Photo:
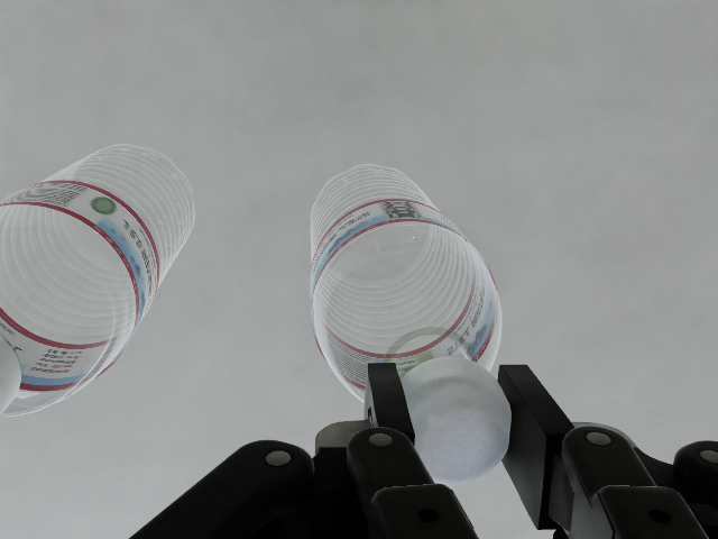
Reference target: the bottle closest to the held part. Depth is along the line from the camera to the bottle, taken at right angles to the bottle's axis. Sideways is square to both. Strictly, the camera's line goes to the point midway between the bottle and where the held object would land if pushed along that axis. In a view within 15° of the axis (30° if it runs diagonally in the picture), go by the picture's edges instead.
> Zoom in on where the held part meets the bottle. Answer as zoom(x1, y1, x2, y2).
zoom(340, 280, 570, 510)
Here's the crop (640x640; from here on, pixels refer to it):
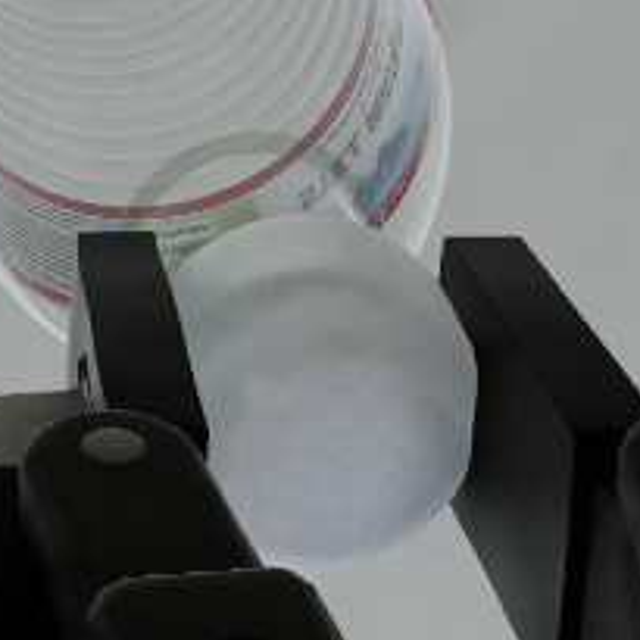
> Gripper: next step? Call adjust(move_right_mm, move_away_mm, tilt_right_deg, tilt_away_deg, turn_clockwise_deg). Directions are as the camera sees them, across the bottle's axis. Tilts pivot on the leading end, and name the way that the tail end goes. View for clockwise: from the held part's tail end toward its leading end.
adjust(-0.5, 1.9, 0, 5, 0)
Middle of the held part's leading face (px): (296, 364)
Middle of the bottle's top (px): (269, 312)
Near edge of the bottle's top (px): (229, 212)
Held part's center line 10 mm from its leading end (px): (318, 417)
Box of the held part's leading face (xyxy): [135, 212, 456, 510]
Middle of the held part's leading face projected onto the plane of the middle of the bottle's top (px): (267, 294)
